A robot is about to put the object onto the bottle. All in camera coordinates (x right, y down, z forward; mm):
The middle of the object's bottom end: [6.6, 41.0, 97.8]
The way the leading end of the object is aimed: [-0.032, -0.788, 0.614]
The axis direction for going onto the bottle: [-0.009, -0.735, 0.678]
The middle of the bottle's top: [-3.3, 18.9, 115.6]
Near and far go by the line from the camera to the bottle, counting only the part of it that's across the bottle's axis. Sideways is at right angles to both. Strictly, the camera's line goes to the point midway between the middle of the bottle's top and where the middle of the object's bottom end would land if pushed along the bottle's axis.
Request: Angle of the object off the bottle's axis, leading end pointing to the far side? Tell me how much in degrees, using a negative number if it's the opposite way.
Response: -5
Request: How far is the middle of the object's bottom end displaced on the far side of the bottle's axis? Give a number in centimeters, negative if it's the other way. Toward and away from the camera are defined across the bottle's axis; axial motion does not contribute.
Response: +0.21
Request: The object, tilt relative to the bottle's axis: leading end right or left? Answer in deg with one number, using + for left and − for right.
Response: +1
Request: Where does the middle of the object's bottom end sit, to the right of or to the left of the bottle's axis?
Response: right
